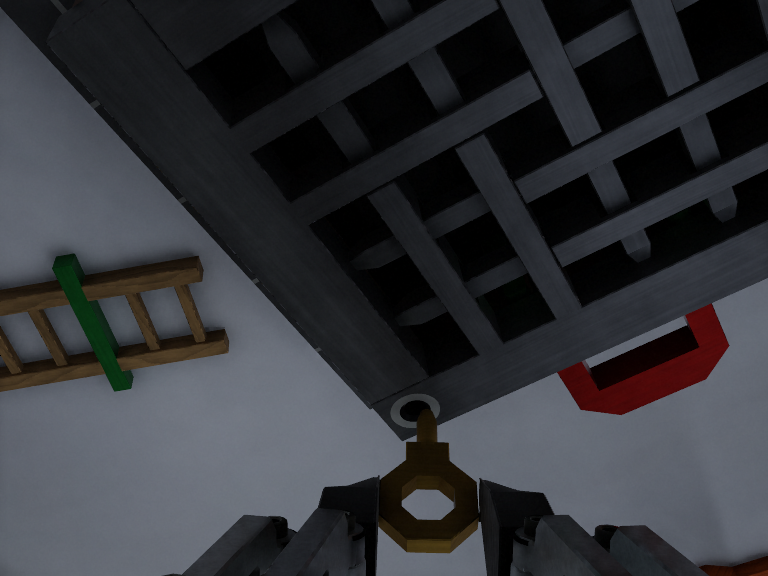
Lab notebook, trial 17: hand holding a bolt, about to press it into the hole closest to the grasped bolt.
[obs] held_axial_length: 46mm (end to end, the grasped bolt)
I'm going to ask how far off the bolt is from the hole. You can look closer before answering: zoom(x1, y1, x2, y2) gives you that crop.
zoom(340, 370, 470, 500)
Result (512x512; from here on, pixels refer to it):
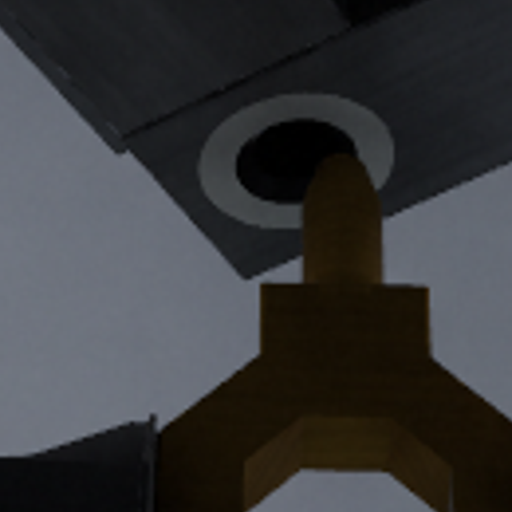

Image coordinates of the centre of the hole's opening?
(296, 161)

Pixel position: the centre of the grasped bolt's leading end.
(341, 168)

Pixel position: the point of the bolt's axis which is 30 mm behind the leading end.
(346, 497)

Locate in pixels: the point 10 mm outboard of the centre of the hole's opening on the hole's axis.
(312, 262)

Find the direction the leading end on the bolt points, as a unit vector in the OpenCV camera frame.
[0.03, -0.63, 0.77]

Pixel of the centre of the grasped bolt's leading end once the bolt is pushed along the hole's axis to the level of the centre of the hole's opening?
(335, 134)

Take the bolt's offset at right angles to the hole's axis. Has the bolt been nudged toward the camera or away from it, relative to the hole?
Toward it

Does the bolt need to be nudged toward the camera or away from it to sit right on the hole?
Away from it

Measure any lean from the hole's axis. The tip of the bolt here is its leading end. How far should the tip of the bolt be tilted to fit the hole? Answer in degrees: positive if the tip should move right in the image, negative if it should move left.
-7°

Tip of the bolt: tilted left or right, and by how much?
Right by 7°
